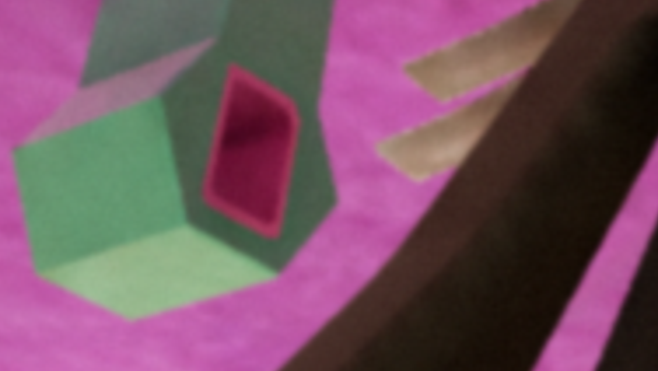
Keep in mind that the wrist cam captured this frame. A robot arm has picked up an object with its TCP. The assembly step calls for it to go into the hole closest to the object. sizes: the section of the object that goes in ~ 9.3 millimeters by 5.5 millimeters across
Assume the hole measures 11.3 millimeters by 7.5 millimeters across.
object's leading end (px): (406, 124)
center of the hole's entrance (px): (253, 151)
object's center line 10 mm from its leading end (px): (497, 79)
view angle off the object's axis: 50 degrees
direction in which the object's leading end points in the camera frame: [-0.76, 0.39, 0.52]
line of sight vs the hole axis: 47 degrees
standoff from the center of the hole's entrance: 19.1 mm
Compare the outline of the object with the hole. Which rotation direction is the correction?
Counterclockwise
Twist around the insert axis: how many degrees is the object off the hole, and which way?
11°, clockwise
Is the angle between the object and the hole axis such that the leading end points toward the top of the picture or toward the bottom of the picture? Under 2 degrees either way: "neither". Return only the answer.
down
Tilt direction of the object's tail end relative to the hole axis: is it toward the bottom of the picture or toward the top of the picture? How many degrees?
up, 6 degrees
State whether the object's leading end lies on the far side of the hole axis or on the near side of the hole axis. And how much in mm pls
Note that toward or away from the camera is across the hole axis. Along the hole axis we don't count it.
near side, 3.1 mm
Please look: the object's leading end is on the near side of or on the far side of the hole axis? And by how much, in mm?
near side, 3.1 mm
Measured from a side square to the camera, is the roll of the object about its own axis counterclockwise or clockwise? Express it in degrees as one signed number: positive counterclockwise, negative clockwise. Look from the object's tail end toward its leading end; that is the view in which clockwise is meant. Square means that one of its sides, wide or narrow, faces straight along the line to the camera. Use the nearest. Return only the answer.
36
